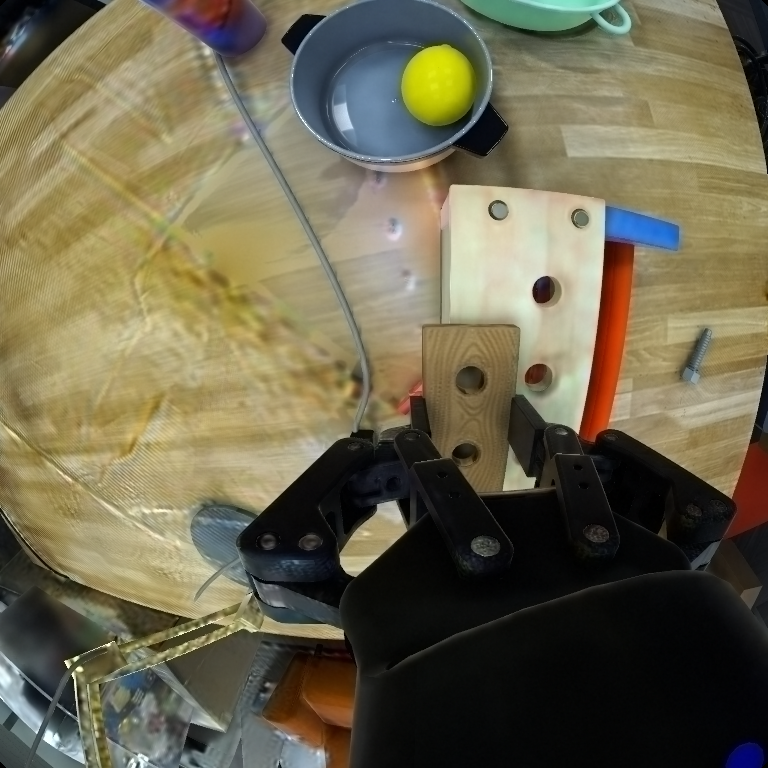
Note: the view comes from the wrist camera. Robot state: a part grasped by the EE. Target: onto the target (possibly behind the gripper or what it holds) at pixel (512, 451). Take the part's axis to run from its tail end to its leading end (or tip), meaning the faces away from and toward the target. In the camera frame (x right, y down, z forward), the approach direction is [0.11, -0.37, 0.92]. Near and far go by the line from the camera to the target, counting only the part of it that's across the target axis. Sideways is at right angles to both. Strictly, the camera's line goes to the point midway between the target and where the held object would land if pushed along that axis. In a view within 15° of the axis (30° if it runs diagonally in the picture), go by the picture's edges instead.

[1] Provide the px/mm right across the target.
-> 1.9
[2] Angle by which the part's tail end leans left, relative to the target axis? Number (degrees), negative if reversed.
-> -4
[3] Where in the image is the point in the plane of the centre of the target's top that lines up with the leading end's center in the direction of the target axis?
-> (465, 411)
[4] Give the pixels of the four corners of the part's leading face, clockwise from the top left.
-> (422, 323), (516, 324), (498, 490), (419, 493)
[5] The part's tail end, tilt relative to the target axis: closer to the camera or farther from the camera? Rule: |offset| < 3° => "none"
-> none
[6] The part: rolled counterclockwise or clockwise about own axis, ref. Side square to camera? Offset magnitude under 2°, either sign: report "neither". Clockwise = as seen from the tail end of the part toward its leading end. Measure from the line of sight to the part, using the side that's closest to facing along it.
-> Clockwise
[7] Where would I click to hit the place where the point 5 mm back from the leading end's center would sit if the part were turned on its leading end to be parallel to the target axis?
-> (466, 421)
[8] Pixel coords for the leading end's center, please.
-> (465, 416)
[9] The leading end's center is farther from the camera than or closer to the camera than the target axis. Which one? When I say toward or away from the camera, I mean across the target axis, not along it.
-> Closer
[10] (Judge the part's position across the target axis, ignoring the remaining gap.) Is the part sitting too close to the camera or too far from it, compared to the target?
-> Too close
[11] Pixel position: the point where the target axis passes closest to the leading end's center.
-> (513, 456)
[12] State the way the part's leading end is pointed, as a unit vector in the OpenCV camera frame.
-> [0.05, -0.34, 0.94]
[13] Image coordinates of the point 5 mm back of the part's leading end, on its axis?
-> (467, 420)
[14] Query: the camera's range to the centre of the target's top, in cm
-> 19.3 cm
